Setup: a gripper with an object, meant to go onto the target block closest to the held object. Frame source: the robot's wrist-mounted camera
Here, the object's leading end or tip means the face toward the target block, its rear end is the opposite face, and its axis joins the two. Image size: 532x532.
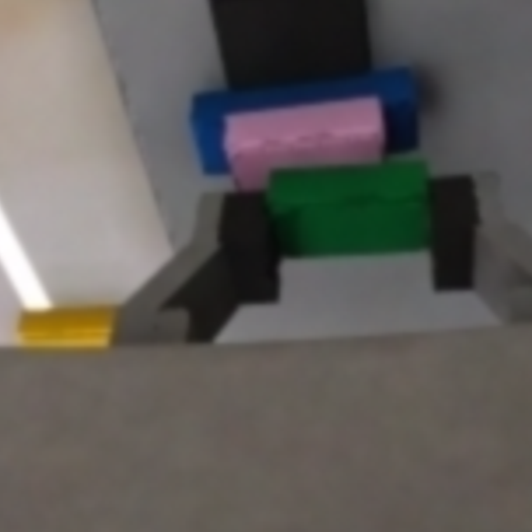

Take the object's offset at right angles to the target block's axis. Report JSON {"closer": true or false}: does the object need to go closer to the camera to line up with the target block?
{"closer": true}
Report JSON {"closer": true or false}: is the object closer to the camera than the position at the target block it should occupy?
{"closer": false}
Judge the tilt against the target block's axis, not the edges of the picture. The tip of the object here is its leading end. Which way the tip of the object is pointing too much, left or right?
It points too much to the right.
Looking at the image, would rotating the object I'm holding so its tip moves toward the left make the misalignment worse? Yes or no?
No
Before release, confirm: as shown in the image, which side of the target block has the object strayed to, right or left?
Right
